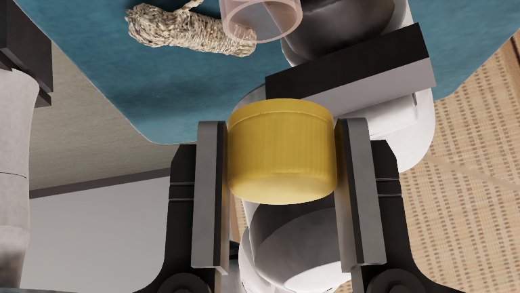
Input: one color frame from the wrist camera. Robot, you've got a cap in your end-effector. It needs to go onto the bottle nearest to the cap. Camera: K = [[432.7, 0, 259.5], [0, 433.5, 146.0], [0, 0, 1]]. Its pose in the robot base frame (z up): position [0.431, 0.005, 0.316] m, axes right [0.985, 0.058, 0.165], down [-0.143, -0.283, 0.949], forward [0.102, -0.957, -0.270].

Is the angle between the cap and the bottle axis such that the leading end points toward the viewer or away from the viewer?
Away

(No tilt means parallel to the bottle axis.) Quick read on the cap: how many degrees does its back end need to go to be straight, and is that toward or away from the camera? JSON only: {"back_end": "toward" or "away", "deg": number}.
{"back_end": "away", "deg": 8.1}

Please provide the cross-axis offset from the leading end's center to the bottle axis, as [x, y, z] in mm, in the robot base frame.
[0.6, 0.0, 0.0]

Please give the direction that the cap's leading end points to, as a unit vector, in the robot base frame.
[0.16, -0.11, -0.98]

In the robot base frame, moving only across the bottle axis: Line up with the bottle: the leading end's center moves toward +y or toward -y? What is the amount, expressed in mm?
0.0 mm

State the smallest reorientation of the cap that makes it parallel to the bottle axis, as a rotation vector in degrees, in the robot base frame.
[7, 9, 0]

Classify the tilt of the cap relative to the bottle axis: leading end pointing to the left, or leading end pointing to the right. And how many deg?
Right, 7.9°
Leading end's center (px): (280, 124)
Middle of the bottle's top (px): (263, 22)
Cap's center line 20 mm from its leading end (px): (282, 190)
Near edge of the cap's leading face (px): (276, 98)
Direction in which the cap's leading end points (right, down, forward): [-0.01, -0.92, 0.39]

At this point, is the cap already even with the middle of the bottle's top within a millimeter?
No
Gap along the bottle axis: 33.7 mm
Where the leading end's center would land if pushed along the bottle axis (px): (261, 23)
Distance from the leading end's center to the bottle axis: 0.6 mm
